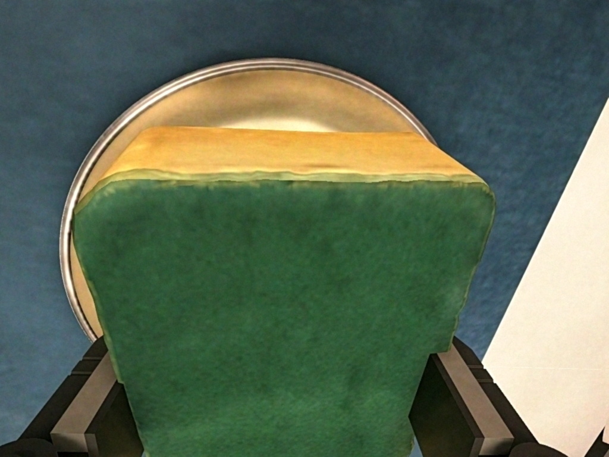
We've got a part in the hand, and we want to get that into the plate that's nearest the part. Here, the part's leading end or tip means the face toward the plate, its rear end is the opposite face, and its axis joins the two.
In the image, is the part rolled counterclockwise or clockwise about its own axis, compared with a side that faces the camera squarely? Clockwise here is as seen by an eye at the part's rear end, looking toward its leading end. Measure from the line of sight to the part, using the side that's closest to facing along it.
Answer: Clockwise

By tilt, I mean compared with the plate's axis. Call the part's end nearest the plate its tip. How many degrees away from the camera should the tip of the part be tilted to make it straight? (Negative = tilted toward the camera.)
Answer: 6.9°

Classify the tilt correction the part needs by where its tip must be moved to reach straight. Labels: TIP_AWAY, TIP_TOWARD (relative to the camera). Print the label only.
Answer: TIP_AWAY

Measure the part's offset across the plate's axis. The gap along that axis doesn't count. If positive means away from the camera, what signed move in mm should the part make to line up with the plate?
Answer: +1.1 mm

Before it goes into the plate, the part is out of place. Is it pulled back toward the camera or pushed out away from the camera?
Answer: Pulled back

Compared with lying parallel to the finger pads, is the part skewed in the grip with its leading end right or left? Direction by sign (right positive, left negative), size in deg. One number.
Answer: -9.0
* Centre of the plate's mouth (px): (280, 275)
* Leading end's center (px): (281, 315)
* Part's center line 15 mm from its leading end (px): (288, 357)
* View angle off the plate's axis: 31.0°
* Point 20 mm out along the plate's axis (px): (287, 309)
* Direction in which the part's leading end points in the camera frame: [-0.18, -0.49, 0.85]
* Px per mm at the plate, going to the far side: 2.4

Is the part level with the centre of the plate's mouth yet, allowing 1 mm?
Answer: No
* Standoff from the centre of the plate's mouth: 23.8 mm
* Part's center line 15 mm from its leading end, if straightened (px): (287, 352)
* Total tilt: 6.9°
